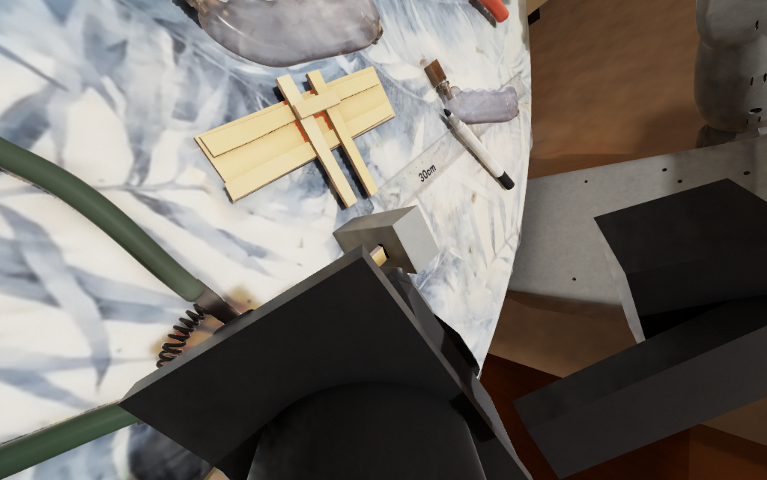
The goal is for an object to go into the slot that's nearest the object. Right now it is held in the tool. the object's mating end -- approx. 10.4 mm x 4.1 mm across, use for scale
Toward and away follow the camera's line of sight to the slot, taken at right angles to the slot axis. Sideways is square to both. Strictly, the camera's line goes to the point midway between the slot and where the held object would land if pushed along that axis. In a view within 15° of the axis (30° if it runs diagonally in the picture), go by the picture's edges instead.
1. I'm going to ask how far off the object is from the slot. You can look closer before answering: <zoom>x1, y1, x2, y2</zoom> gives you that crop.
<zoom>330, 200, 430, 300</zoom>
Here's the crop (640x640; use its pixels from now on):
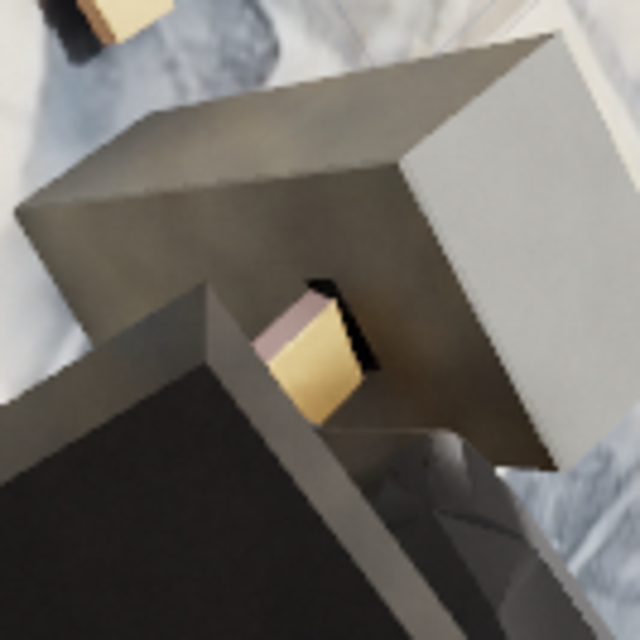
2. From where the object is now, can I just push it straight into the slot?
No. Swing the object's rear end 4° toward the top of the picture and 8° toward the viewer, pivoting on its leading end. Turn it 17° anticlockwise, as seen from its rear end. Then slide it straight in.
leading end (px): (341, 333)
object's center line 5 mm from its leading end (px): (307, 366)
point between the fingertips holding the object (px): (223, 460)
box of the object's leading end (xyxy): [309, 289, 373, 375]
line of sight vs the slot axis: 60°
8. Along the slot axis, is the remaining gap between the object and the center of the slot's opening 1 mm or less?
yes
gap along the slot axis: 1 mm
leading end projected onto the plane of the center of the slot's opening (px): (347, 328)
